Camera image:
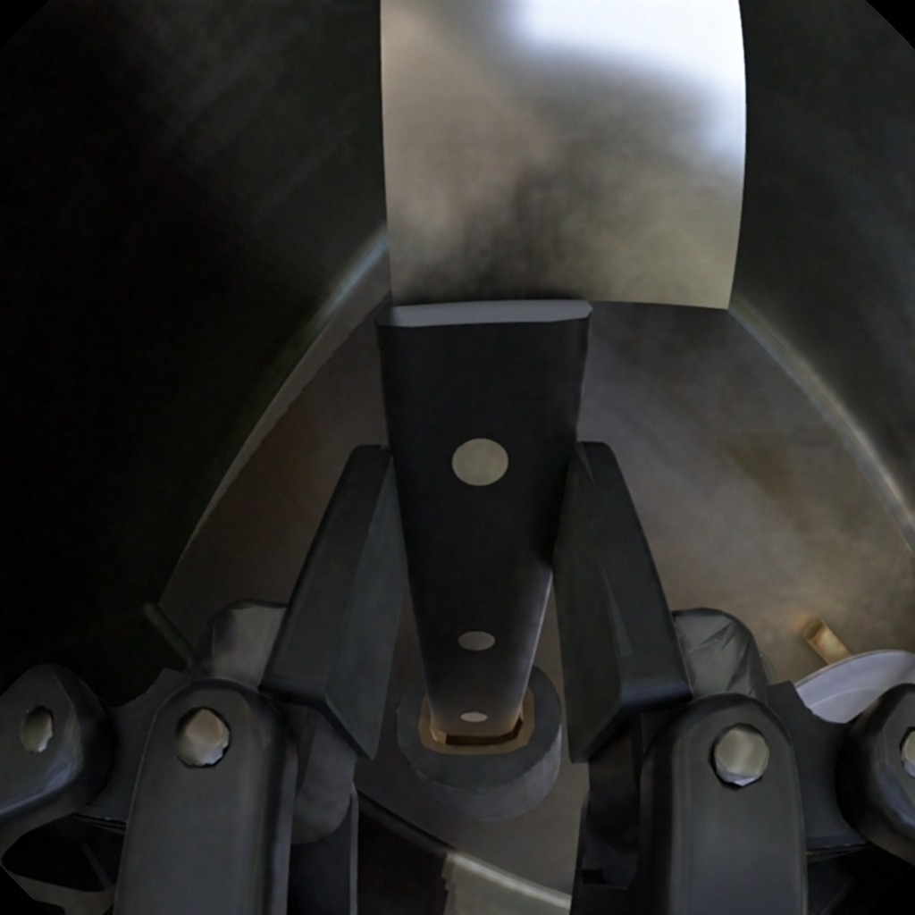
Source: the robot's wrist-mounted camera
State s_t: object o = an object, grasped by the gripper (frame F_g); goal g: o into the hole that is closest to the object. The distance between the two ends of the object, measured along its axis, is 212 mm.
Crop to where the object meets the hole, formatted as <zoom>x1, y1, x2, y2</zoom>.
<zoom>280, 460, 650, 830</zoom>
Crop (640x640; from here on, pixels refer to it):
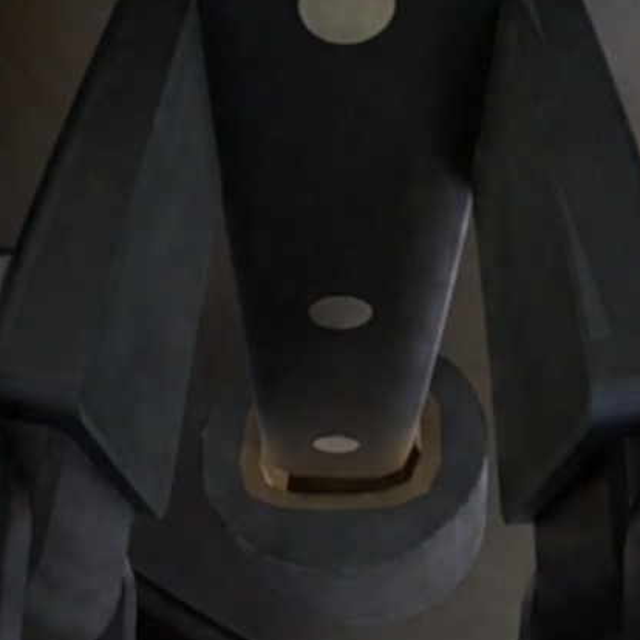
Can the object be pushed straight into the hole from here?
Not yet. Swing the object's tail end 7° left and 8° away from the camera, pivoting on its leading end. Then slide it straight in.
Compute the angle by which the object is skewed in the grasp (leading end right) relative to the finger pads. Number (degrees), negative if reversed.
0
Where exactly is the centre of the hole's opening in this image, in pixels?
(339, 439)
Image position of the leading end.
(338, 427)
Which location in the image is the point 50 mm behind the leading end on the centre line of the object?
(339, 278)
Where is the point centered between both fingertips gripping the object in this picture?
(348, 62)
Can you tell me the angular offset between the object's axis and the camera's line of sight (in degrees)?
23°
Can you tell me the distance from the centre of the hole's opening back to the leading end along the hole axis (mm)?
4.2 mm
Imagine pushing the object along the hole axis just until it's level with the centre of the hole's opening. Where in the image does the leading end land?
(341, 437)
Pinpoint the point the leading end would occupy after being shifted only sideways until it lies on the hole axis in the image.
(336, 429)
